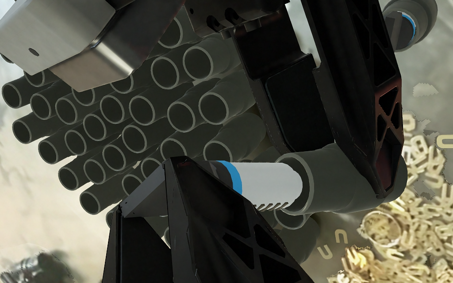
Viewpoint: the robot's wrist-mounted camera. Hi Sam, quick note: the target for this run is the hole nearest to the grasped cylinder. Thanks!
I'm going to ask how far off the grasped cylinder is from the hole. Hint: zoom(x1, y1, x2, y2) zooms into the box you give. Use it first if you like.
zoom(200, 100, 340, 240)
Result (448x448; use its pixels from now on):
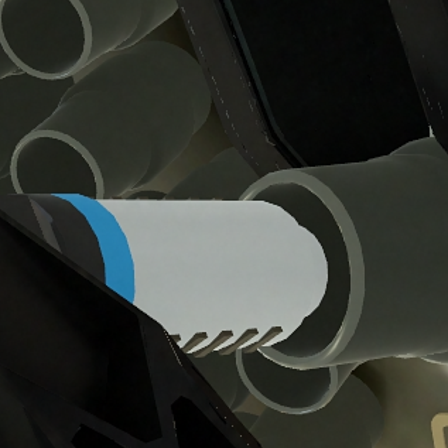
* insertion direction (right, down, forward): [0.81, -0.05, 0.58]
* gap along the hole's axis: 2 mm
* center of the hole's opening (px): (285, 270)
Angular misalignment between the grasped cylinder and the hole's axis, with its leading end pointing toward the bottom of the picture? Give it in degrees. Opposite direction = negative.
3
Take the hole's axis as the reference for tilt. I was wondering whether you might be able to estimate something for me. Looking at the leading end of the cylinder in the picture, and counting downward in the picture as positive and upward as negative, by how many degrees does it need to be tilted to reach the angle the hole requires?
-3°
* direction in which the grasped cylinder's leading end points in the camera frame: [0.72, 0.03, 0.69]
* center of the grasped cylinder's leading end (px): (288, 271)
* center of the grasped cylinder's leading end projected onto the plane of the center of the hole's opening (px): (302, 270)
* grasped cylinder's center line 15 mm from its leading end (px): (189, 276)
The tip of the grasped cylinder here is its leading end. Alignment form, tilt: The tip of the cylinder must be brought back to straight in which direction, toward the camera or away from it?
The tip must be brought back 9° toward the camera.
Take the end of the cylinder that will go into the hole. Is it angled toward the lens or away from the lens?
Away from the lens
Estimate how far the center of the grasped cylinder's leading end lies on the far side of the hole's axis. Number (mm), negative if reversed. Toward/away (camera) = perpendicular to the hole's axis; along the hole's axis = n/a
-3
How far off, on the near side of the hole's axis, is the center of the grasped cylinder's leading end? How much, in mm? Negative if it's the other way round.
3
